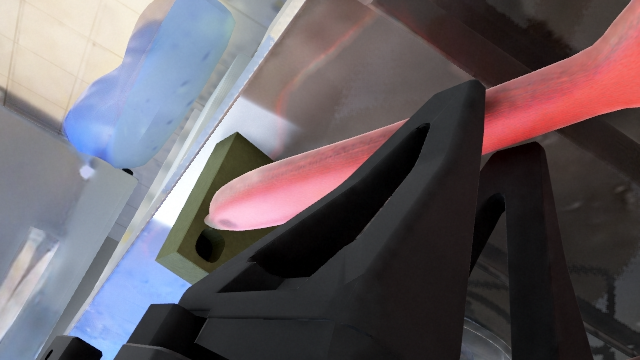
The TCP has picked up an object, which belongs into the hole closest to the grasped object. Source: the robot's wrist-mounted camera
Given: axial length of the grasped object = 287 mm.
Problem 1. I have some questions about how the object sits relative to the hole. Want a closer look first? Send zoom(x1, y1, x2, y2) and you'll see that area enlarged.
zoom(160, 150, 310, 300)
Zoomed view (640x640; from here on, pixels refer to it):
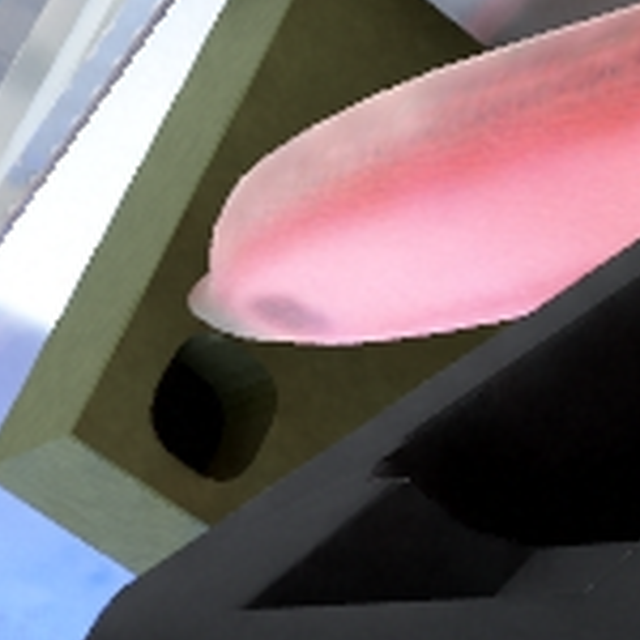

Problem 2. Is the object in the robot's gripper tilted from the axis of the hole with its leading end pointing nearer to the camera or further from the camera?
further

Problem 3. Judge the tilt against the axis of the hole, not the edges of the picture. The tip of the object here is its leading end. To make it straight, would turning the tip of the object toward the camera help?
Yes

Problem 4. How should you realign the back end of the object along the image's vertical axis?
Tilt it up
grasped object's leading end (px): x=209, y=300
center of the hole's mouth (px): x=215, y=406
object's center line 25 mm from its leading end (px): x=327, y=258
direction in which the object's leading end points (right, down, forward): [-0.58, 0.21, 0.79]
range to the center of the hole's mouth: 28.9 cm
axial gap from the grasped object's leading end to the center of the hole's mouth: 3 mm
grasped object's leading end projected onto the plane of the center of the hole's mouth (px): x=193, y=307
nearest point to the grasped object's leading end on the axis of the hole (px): x=231, y=399
